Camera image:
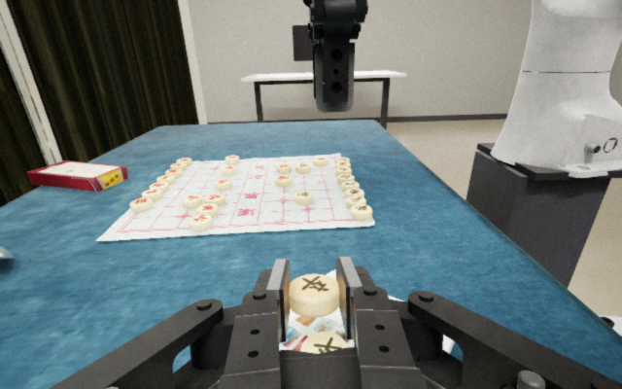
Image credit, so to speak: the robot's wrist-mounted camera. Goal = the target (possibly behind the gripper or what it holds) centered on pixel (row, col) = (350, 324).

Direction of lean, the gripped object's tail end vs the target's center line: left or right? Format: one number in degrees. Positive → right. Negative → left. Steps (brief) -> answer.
Bottom at [314, 303]
10 mm back along its center line: [313, 284]
If it were straight, that would be at [314, 287]
The difference has a component of 0.2 px left
At about 2.1 px/mm, that's 0.2 / 2.1 = 0.1 mm
Its tail end leans asin(0.1 / 10) = 1° that way, so its bottom points right
Answer: -1

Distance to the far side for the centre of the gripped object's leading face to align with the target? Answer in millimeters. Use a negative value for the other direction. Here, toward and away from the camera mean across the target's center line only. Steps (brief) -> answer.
Bottom at [314, 303], target at [324, 350]
Gap along the axis ≈ 26.1 mm
Pushed straight on, it lands at [315, 341]
Its miss has a component of 8.6 px to the far side
Scale that way ≈ 1.67 px/mm
Offset = 8.6 / 1.67 = 5.1 mm
Answer: -5.1

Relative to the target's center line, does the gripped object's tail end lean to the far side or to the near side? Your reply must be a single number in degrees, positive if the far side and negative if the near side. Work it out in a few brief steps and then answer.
Bottom at [314, 303]
10 mm back along its center line: [313, 284]
If it were straight, that would be at [314, 287]
The difference has a component of 2.8 px to the far side
At about 1.43 px/mm, that's 2.8 / 1.43 = 2.0 mm
Its tail end leans asin(2.0 / 10) = 12° that way, so its bottom points to the near side
Answer: 12
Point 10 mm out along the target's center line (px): [324, 336]
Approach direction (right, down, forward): [0.03, 0.91, 0.41]
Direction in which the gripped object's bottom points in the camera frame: [0.03, 0.97, 0.22]
